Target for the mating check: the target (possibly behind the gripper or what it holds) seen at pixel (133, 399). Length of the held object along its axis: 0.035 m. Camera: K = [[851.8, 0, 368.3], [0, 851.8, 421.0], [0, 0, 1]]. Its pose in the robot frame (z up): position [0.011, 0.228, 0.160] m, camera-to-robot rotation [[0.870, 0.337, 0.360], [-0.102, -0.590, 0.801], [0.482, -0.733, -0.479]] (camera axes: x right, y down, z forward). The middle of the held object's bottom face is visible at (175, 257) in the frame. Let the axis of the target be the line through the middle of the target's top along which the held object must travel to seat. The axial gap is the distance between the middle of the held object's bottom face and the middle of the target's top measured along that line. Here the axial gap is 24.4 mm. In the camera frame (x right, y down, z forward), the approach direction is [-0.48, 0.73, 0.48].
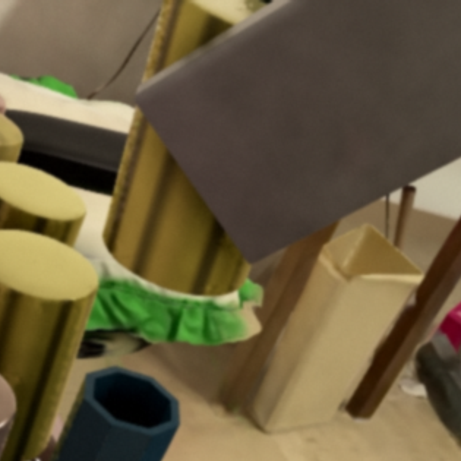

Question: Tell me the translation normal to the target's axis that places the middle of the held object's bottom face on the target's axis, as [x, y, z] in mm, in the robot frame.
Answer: [2.8, -2.5, 0.0]
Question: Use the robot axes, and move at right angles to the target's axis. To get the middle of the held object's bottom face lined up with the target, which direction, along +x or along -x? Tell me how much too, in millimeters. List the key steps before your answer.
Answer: Move right ≈ 3.1 mm, along [0.99, -0.12, 0.00]
Move farther from the camera ≈ -2.1 mm, along [0.12, 0.99, 0.00]
x: 3.1 × 0.99 + -2.1 × 0.12 = 2.8 mm
=> +x, 2.8 mm
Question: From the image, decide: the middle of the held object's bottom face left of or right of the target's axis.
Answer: left
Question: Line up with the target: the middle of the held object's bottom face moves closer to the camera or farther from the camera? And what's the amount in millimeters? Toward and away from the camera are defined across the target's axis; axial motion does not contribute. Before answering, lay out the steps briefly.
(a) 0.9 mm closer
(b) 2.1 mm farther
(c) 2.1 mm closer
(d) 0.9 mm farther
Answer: Lower end at (175, 257), target at (133, 399)
Gap along the axis ≈ 24.4 mm
Pushed straight on, it lands at (118, 384)
Its miss has a component of 7.7 px farther from the camera
Scale that way ≈ 3.61 px/mm
Offset = 7.7 / 3.61 = 2.1 mm
=> c
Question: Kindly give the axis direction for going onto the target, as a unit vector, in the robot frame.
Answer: [0.00, 0.00, -1.00]
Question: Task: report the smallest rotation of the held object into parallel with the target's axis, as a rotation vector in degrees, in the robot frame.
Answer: [0, 6, 0]
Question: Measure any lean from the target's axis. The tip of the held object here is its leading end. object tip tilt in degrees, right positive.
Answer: 6
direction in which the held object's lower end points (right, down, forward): [-0.39, 0.77, 0.51]
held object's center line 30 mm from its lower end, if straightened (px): (263, 63)
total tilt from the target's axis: 6°
